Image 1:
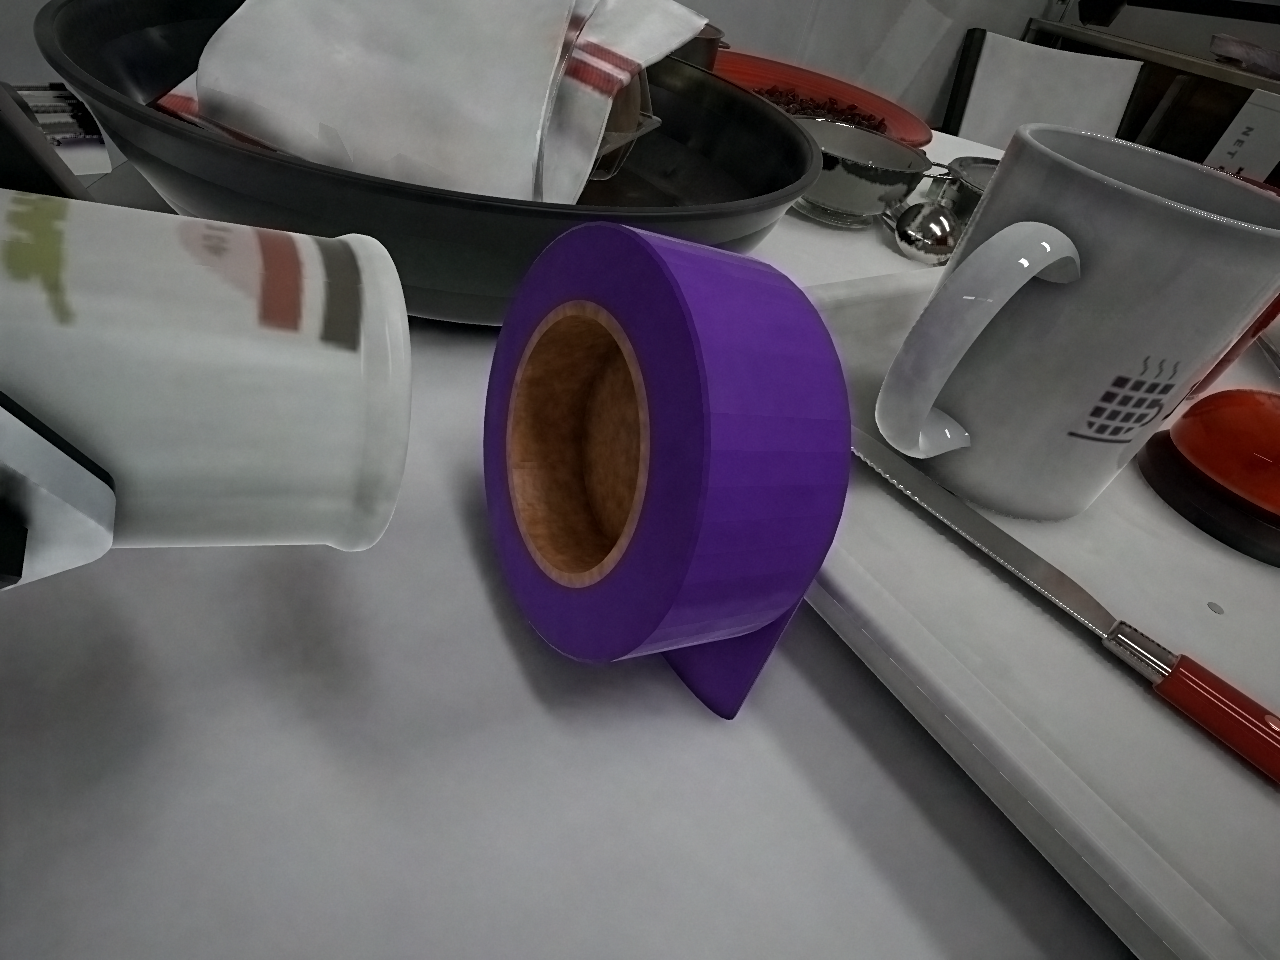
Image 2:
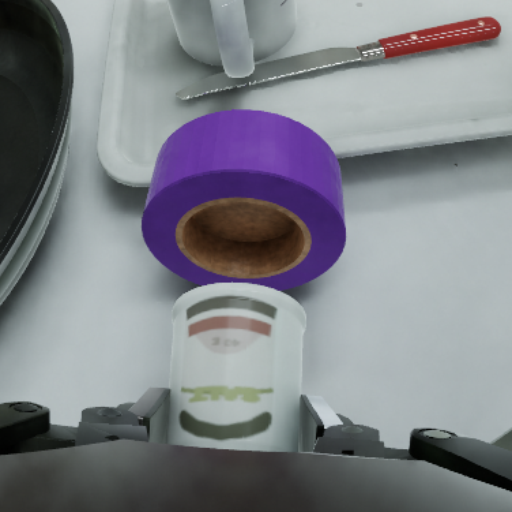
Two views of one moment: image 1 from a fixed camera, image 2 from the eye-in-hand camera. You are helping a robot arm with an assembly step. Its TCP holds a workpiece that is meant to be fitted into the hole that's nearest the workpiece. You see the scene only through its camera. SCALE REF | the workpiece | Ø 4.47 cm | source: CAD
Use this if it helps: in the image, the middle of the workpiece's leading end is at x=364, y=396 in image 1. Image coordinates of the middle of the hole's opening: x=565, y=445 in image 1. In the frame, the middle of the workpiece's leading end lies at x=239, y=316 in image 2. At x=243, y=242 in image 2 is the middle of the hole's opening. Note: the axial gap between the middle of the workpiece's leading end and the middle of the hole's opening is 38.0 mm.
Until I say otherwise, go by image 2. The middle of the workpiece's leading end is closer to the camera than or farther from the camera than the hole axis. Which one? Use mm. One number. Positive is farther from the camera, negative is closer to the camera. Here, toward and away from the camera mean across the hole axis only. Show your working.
Image 2: leading end at x=239, y=316, hole at x=243, y=242
Image 1: leading end at x=364, y=396, hole at x=565, y=445
Let g be the gap along the axis, d the offset away from image 2's camera, and s the offset to the right in image 2
s ≈ 0.4 mm
In image 2 it looks 24.9 mm out along the axis: 0.81 g + 0.59 d = 24.9
In image 1 it looks -6.4 mm across the axis (down is positive): 0.67 d + 0.74 s = -6.4
Solving: g = 38.0 mm, d = -10.0 mm
=> -10.0
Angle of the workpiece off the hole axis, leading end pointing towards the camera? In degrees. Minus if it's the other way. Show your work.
Leading end at x=239, y=316
30 mm back along its center line: x=234, y=401
If it were straight, that would be at x=233, y=401
The difference has a component of 0.5 px closer to the camera
At about 0.99 px/mm, that's 0.5 / 0.99 = 0.5 mm
Its back end leans asin(0.5 / 30) = 1° that way, so its leading end points farther from the camera
=> -1
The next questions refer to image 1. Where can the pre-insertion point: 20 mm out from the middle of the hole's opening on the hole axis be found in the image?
x=463, y=443
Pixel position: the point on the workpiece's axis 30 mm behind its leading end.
x=102, y=380
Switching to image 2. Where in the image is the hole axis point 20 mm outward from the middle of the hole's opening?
x=239, y=286
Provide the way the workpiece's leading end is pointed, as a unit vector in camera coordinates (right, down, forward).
[0.01, -0.73, 0.68]
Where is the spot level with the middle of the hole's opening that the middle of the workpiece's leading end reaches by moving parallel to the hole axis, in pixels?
x=245, y=226
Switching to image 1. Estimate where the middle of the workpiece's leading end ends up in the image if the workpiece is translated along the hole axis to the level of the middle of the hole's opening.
x=587, y=409
